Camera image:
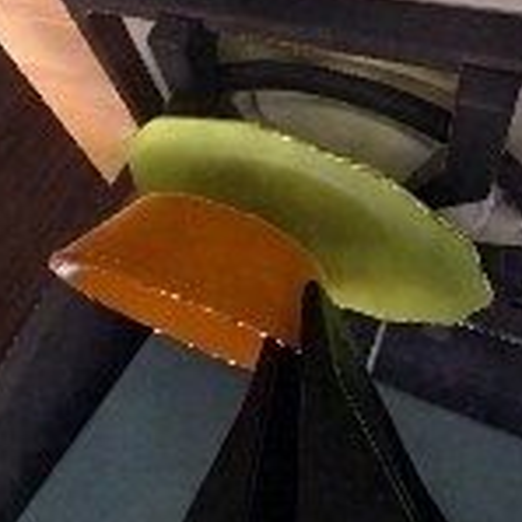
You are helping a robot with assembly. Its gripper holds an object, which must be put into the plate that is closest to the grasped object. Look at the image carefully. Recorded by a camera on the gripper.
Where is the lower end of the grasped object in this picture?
[231, 238]
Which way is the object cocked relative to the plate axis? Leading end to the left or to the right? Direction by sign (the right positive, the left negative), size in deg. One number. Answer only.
-4
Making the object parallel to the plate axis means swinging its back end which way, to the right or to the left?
Left
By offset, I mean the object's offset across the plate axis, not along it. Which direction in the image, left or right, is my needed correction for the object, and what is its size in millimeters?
Right, 15 mm
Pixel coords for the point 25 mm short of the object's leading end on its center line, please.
[196, 325]
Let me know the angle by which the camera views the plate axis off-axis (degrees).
69 degrees
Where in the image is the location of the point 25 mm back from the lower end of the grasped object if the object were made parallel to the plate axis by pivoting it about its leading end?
[190, 322]
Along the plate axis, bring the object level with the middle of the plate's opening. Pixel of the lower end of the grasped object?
[239, 222]
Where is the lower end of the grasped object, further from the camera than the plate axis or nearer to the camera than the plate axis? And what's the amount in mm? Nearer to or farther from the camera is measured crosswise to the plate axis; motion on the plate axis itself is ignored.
Can't tell exactly from this view: probably between 5 mm further and 16 mm further. A closer look or another angle would help.
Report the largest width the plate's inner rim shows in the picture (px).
303 px
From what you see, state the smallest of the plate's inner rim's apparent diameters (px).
115 px
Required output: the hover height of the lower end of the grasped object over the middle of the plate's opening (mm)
5 mm
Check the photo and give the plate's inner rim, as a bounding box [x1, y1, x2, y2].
[162, 146, 442, 309]
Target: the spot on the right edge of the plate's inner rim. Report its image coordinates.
[431, 303]
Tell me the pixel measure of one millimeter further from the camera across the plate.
1.4
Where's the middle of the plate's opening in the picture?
[293, 237]
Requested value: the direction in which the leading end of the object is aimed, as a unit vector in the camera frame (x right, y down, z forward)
[0.34, -0.82, 0.45]
